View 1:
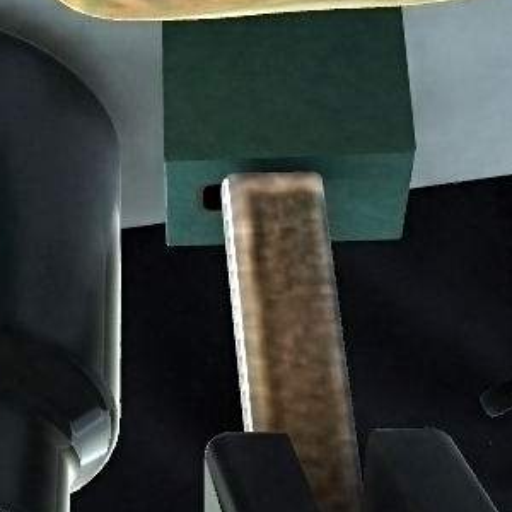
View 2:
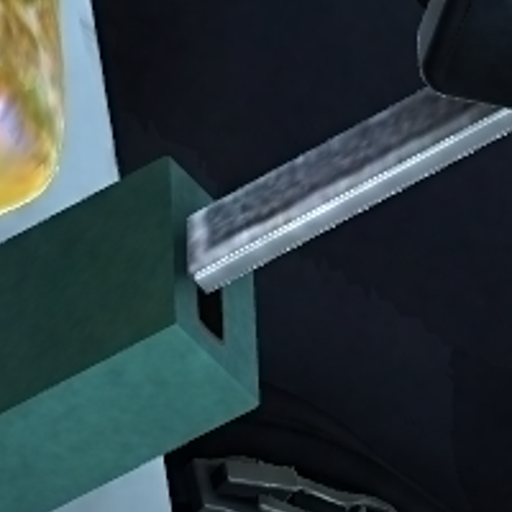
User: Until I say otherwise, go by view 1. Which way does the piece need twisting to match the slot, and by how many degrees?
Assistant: Counterclockwise, 4°
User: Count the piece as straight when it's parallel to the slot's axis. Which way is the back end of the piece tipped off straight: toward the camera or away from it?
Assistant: The back end is tipped away from the camera.
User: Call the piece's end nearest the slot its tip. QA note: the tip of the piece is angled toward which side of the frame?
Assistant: Left
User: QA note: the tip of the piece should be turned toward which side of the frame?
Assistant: Right
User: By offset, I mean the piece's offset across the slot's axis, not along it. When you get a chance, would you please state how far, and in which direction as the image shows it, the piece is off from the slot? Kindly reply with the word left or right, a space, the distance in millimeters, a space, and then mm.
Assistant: right 2 mm
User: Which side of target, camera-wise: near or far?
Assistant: Near.
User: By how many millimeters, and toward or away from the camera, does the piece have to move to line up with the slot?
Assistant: 5 mm away from the camera.
